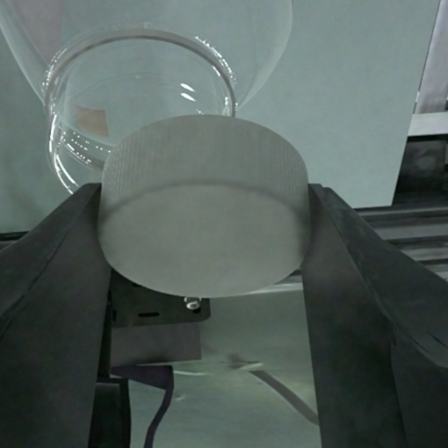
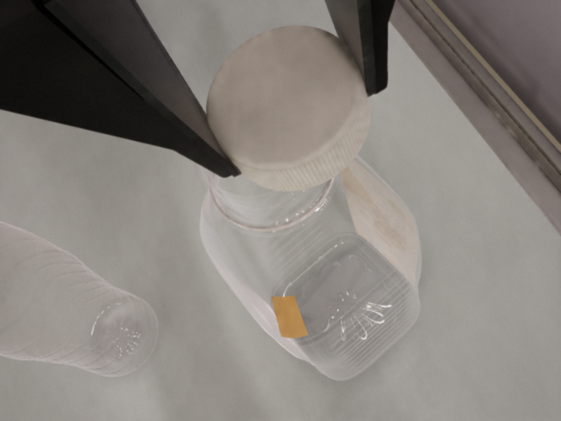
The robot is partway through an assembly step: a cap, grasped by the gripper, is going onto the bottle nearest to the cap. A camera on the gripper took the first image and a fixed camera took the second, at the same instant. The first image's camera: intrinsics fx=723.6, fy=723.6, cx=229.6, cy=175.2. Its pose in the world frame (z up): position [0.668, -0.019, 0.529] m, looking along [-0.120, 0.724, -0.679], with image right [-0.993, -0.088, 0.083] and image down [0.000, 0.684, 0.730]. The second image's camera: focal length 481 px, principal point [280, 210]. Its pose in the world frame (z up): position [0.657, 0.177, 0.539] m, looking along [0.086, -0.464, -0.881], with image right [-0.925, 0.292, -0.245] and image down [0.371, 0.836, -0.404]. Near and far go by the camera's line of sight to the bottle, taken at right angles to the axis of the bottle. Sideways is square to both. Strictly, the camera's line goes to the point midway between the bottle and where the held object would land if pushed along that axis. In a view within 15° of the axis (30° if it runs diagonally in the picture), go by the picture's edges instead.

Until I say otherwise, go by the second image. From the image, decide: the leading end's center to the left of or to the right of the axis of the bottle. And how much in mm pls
Right, 13.2 mm
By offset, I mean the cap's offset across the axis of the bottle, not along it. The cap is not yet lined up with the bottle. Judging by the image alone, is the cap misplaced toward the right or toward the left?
Toward the right
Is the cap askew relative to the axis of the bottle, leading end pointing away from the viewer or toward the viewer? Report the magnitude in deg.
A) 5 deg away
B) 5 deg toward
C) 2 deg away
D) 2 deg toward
A
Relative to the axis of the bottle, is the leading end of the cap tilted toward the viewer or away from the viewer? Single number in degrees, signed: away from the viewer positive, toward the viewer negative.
5
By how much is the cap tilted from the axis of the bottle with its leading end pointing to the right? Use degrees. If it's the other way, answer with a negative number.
4
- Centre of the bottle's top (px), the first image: [141, 162]
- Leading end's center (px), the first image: [205, 183]
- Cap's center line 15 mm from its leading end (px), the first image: [204, 244]
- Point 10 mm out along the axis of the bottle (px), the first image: [141, 197]
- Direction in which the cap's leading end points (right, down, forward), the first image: [0.00, -0.78, 0.62]
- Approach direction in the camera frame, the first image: [-0.08, -0.73, 0.68]
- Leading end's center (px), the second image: [295, 121]
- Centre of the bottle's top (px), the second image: [256, 143]
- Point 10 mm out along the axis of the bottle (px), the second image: [245, 125]
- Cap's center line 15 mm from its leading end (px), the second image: [280, 94]
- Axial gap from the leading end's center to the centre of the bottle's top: 4.8 mm
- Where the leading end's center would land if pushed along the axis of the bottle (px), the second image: [298, 130]
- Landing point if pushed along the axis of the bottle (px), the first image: [204, 167]
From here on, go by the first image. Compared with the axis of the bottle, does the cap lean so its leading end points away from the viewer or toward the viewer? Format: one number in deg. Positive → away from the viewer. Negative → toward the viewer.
-5
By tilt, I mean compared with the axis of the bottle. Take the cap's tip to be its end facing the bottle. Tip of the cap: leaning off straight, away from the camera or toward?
Toward
